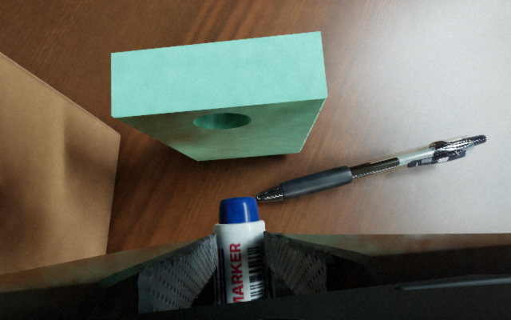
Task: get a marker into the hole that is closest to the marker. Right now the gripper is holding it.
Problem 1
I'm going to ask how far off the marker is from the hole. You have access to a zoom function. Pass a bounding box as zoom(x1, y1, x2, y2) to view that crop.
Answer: zoom(140, 40, 420, 320)
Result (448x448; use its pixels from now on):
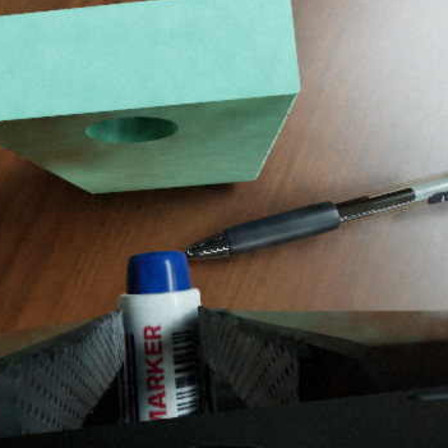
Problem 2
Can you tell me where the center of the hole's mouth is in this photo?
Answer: (132, 131)
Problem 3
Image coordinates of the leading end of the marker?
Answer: (156, 252)
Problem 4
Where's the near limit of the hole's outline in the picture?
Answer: (131, 117)
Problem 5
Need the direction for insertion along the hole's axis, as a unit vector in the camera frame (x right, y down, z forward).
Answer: [-0.07, -0.99, 0.14]
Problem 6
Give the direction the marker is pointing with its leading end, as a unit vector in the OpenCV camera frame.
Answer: [-0.08, -0.99, 0.15]
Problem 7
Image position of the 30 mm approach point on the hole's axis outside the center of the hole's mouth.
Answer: (141, 280)
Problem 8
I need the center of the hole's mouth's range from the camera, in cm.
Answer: 9.8 cm
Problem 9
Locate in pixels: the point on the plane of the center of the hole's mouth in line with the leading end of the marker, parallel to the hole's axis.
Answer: (148, 132)
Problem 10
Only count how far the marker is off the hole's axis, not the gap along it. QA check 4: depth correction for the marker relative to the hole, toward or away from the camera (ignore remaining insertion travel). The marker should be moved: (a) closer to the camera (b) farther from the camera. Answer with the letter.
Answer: a
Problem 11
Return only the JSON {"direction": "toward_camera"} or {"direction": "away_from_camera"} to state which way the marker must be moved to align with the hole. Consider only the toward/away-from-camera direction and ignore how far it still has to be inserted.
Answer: {"direction": "toward_camera"}
